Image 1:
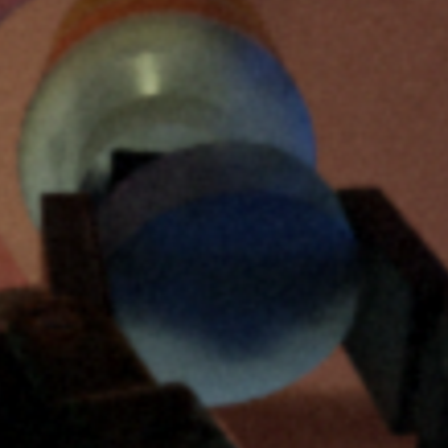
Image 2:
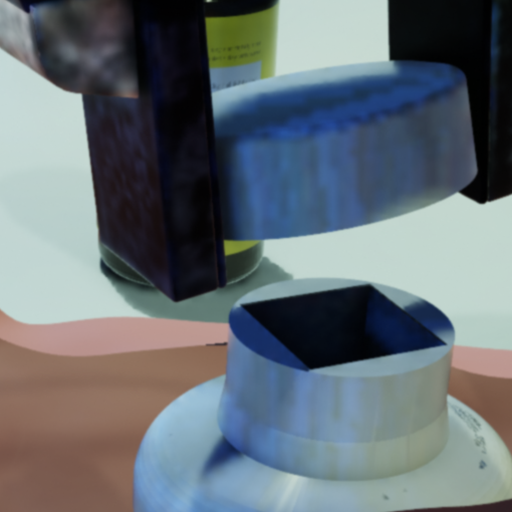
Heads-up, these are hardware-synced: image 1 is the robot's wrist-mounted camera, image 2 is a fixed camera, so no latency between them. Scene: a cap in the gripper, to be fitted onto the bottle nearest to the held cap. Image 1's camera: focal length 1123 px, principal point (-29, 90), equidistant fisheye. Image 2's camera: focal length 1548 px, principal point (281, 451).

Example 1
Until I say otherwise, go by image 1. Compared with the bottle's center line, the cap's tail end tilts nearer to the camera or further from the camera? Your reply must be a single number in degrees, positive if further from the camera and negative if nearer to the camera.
14
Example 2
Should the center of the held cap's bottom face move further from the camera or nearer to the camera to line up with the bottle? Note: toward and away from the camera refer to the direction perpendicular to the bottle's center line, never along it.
further
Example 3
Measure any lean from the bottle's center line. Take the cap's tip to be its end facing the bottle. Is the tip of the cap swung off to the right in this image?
No.
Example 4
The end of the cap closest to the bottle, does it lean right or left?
It leans left.
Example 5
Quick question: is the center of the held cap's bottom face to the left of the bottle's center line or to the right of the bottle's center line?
right
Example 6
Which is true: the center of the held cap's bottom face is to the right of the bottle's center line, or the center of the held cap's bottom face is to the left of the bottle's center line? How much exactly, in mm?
6 mm right
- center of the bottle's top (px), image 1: (169, 213)
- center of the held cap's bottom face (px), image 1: (214, 254)
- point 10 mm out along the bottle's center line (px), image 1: (170, 237)
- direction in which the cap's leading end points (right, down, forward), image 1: [0.01, -0.48, 0.88]
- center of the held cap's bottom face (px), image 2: (322, 192)
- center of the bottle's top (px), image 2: (341, 323)
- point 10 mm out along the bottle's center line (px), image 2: (347, 256)
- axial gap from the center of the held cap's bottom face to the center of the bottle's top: 21 mm
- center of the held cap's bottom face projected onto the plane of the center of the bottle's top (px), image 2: (311, 338)
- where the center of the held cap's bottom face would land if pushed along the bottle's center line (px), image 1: (207, 203)
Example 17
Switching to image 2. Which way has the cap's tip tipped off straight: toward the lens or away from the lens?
Toward the lens, by 7°.
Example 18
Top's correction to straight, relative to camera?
7° toward the camera.
